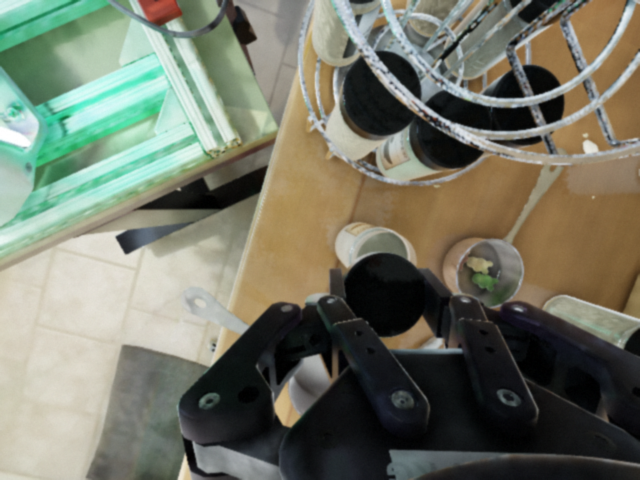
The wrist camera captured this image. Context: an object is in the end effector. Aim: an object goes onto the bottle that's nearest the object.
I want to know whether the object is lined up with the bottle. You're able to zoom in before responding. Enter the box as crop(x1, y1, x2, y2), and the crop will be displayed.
crop(310, 230, 460, 380)
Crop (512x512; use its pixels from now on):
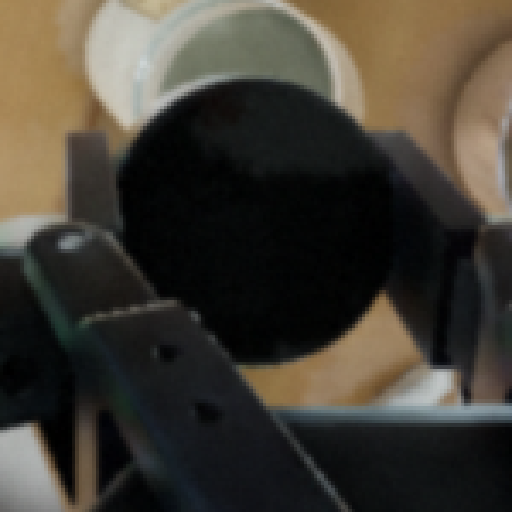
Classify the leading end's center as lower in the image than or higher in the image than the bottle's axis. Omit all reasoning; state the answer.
lower
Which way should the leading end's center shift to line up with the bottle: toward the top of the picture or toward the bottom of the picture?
up
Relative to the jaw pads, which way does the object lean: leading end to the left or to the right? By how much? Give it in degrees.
left, 1 deg
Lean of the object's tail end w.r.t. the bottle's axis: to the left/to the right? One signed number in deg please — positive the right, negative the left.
-5
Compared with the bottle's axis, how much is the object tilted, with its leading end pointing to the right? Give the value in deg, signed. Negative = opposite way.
+5
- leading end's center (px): (237, 209)
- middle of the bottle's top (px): (241, 101)
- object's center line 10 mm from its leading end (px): (251, 220)
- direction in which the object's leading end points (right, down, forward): [0.00, -0.01, 1.00]
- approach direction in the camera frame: [-0.08, -0.11, 0.99]
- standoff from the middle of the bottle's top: 36.0 mm
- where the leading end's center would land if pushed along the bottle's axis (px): (186, 158)
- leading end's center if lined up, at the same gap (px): (304, 140)
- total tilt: 8 deg
